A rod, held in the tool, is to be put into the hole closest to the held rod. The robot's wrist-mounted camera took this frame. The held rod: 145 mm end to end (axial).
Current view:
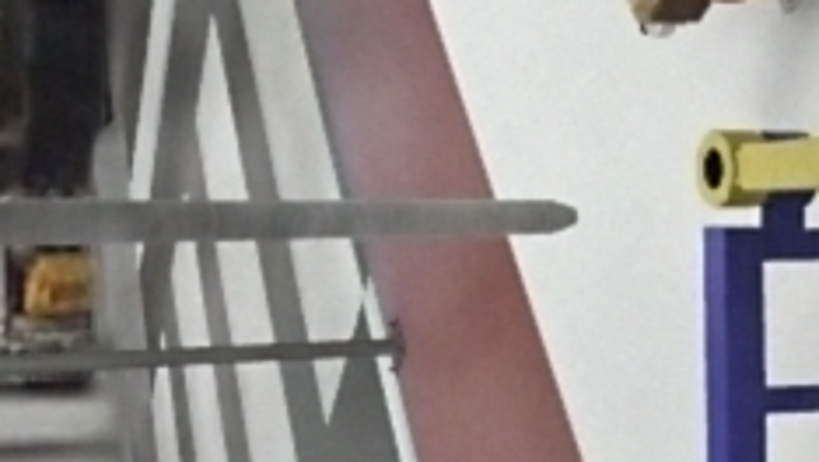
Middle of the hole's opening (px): [713, 168]
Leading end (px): [571, 216]
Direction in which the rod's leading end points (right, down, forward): [0.80, 0.03, 0.60]
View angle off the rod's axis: 47 degrees
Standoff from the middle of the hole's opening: 27 mm
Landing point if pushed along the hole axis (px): [714, 215]

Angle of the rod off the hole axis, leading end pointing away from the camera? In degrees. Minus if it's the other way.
+20

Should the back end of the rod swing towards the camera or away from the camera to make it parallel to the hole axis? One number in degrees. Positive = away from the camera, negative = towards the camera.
+20

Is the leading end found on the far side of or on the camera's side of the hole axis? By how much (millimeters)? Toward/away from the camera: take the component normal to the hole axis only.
0 mm

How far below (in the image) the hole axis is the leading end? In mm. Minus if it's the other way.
+8

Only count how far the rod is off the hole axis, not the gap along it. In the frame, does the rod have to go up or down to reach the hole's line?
It has to go up in the frame.
